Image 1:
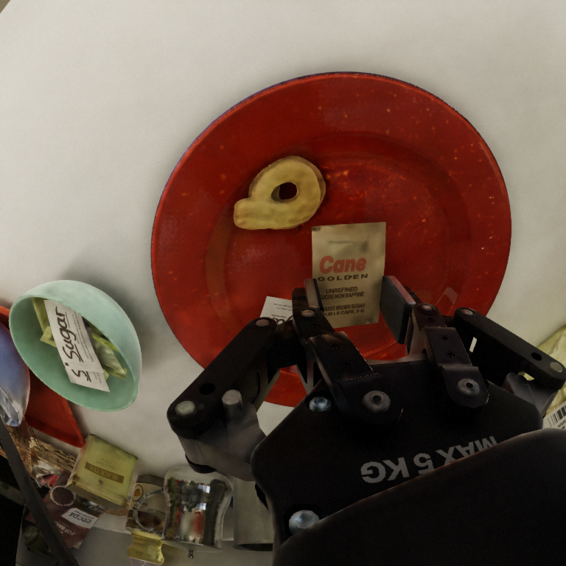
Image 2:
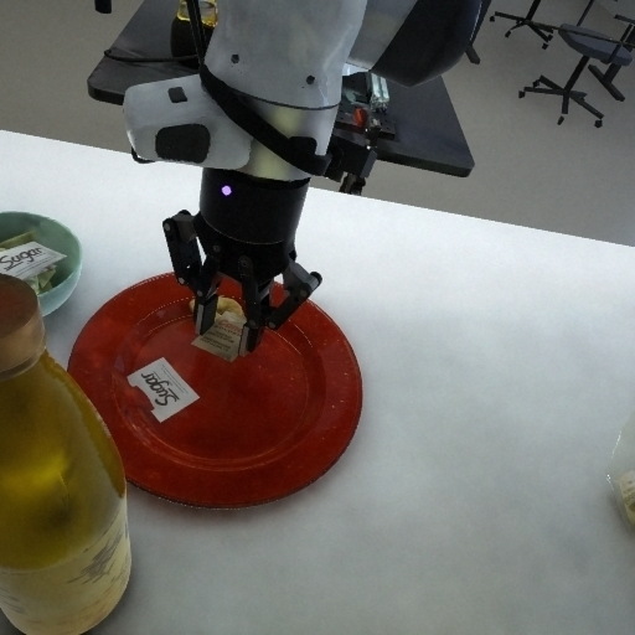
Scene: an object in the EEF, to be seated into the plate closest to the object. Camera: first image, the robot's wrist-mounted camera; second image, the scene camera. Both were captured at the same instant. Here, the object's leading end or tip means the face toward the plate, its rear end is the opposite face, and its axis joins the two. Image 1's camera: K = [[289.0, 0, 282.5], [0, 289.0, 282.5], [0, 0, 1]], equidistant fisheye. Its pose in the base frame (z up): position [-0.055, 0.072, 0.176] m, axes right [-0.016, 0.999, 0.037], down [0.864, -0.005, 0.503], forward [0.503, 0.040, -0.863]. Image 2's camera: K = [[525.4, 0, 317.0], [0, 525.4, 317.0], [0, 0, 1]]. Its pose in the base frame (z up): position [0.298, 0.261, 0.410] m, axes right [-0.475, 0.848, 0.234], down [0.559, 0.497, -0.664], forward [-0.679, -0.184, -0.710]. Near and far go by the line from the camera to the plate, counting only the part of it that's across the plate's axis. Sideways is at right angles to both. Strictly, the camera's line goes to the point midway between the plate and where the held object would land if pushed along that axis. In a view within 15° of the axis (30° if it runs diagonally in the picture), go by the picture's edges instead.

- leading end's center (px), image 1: (348, 278)
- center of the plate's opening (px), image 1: (352, 289)
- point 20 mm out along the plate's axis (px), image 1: (360, 307)
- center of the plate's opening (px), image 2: (223, 367)
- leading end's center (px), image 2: (229, 334)
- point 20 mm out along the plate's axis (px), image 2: (225, 354)
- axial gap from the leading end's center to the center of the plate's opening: 20.1 mm
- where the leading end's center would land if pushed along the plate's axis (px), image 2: (227, 348)
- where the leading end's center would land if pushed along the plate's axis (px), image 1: (340, 262)
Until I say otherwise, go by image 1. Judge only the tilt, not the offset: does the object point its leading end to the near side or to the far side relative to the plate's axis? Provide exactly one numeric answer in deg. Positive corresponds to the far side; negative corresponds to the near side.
8
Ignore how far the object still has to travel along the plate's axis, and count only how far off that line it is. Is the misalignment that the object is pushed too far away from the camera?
No
